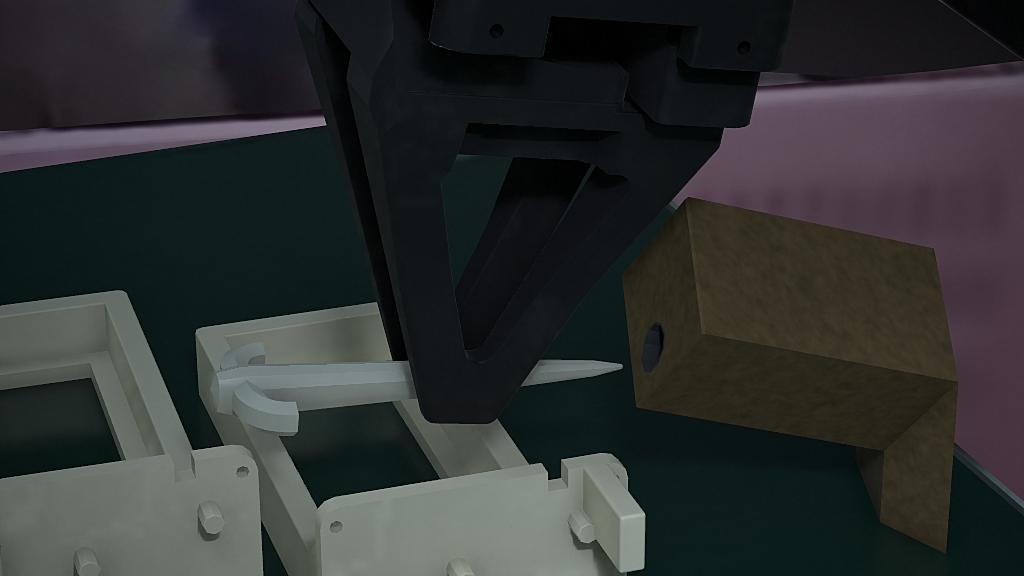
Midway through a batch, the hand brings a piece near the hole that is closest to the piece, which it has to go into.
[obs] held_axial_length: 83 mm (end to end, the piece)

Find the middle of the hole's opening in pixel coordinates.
[652, 347]
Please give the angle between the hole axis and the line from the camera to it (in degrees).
65 degrees
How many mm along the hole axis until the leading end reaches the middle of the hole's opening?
3.4 mm
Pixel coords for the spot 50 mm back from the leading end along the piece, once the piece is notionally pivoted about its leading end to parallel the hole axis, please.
[390, 324]
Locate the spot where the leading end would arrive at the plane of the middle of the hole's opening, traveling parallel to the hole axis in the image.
[636, 369]
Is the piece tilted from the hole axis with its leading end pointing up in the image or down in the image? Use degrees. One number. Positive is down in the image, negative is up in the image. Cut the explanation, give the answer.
-13
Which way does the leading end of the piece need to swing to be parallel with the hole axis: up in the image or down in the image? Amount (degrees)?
down, 13 degrees
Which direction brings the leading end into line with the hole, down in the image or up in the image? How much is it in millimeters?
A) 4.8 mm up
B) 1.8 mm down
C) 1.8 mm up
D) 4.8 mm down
A
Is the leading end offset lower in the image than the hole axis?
yes
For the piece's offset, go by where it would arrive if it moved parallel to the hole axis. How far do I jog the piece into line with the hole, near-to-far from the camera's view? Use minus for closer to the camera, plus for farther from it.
-5.7 mm
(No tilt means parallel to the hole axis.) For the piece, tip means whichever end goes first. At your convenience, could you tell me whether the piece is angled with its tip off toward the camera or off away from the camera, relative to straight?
Toward
